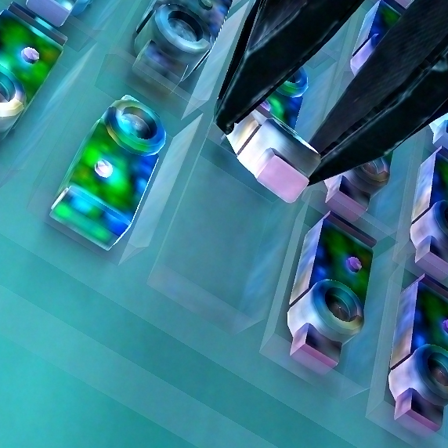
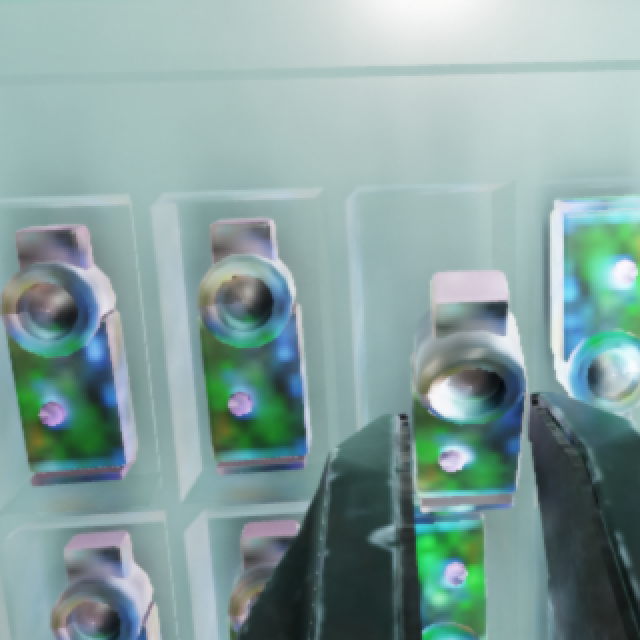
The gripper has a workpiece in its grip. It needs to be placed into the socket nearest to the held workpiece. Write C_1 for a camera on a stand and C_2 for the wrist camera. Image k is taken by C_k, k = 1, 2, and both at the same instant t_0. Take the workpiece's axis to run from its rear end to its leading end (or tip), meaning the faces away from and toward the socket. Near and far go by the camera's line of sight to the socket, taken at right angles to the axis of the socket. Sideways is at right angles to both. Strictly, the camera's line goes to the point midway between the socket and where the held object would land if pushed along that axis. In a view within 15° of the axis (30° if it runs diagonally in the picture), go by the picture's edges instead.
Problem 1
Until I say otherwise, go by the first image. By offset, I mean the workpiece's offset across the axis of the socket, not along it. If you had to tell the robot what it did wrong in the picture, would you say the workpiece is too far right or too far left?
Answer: I'd say it's too far left.
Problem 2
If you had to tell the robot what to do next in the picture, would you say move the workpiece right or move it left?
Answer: I'd say move it right.
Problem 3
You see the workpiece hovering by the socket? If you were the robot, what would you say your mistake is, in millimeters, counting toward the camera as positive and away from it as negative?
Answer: -1.3 mm
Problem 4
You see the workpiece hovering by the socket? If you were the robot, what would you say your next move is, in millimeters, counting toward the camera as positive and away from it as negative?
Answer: +1.3 mm
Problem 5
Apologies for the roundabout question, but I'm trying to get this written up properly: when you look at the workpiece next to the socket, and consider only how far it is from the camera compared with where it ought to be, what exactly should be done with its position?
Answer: Move it closer to the camera
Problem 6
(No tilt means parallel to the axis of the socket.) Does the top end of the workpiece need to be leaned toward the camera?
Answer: Yes
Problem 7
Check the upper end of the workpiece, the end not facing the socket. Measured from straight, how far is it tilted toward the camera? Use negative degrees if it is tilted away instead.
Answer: -31°
